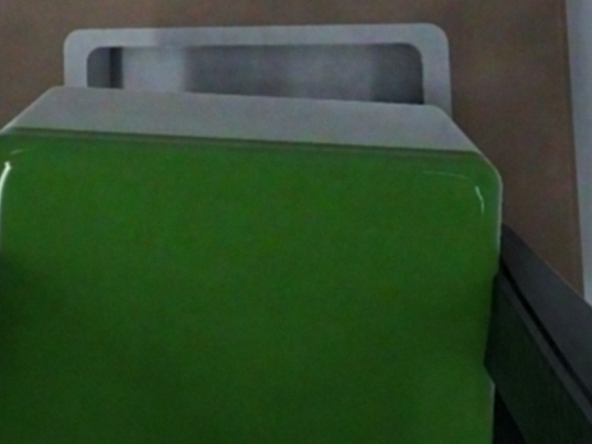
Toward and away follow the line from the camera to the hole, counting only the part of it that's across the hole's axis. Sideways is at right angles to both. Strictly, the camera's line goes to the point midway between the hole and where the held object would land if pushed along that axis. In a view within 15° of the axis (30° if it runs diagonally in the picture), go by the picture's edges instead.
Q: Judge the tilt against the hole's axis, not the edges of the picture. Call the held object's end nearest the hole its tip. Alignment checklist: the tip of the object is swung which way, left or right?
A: left

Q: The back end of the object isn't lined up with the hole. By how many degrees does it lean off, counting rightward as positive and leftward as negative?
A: +9°

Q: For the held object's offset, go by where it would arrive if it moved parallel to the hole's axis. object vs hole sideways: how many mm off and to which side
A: 2.9 mm, right

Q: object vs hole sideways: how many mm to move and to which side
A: 2.9 mm, left

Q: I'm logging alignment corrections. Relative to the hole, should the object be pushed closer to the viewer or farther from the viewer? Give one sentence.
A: It should be pushed closer to the viewer.

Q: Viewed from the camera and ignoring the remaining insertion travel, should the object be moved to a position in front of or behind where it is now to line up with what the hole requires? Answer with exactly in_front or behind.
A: in_front

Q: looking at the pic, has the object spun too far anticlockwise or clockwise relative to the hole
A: clockwise

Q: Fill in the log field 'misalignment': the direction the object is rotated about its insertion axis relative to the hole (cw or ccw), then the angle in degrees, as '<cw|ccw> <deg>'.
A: cw 5
